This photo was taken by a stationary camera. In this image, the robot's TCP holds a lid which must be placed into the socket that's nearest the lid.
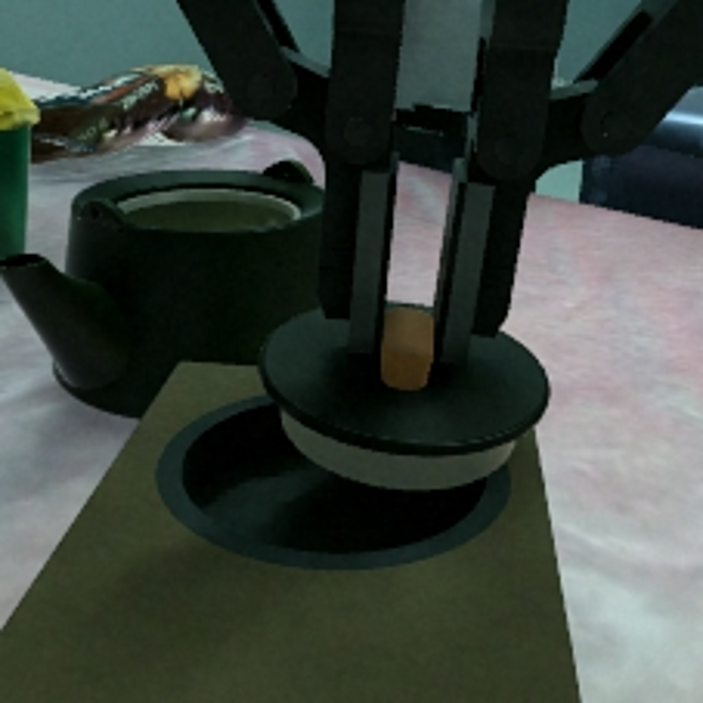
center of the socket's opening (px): [333, 464]
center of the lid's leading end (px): [397, 420]
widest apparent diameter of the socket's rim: 305 px
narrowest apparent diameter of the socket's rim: 154 px
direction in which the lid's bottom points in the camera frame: [-0.08, 0.91, 0.40]
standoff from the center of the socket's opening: 4 mm
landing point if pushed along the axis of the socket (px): [396, 437]
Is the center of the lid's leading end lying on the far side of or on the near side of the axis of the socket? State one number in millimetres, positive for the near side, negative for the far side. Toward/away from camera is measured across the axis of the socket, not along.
-12
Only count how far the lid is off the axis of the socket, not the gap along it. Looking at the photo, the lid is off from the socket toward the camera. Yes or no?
No
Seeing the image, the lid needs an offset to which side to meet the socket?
The left
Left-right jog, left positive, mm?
13 mm
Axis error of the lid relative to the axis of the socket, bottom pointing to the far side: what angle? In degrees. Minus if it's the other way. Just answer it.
+5
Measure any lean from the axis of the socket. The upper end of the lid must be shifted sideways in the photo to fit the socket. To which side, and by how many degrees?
Left, 3°
